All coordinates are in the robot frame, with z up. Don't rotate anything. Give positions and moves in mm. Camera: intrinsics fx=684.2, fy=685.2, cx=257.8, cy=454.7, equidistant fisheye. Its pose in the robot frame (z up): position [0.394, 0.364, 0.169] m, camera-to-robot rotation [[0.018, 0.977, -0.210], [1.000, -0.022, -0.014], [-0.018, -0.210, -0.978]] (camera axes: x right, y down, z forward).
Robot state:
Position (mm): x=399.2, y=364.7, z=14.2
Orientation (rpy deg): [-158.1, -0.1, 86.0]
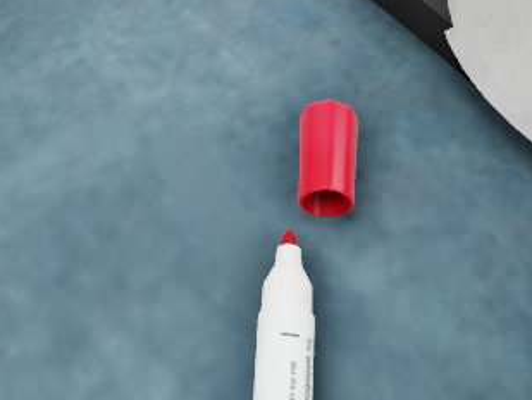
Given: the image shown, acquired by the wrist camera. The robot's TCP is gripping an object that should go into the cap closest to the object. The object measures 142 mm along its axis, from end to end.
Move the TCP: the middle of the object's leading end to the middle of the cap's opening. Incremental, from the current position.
x=-7.6, y=10.3, z=2.1
